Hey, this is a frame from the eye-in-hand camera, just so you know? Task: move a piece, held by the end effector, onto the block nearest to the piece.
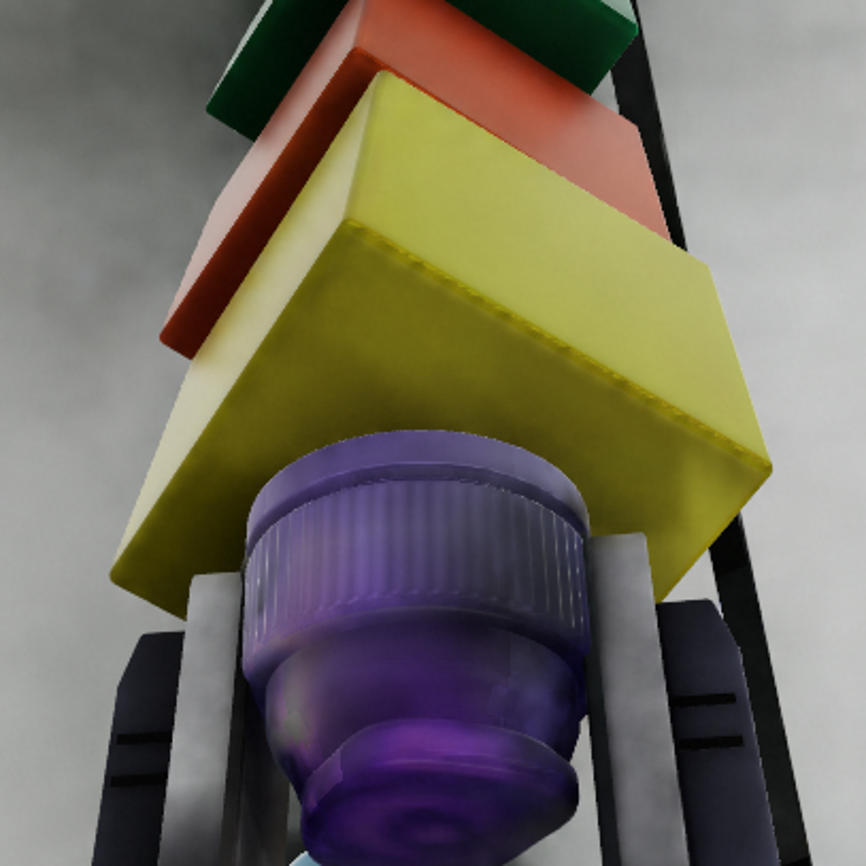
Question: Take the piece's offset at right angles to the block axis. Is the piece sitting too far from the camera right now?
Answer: No
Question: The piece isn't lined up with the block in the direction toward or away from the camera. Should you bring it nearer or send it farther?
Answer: Farther
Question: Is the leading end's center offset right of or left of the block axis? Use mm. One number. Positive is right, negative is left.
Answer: -1.1
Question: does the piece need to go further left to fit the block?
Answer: no
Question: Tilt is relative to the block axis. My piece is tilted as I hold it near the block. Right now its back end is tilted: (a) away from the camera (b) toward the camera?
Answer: a
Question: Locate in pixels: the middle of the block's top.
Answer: (429, 529)
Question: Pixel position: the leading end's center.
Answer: (417, 529)
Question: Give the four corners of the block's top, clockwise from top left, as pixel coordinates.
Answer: (344, 214), (780, 472), (501, 796), (101, 582)
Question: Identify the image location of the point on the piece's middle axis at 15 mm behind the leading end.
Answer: (421, 675)
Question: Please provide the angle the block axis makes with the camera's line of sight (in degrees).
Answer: 33.9
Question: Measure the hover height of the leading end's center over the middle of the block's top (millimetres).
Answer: 9.2
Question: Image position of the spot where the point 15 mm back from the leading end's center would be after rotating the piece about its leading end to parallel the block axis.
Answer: (409, 629)
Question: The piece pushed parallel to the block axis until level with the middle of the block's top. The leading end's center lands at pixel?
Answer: (422, 476)
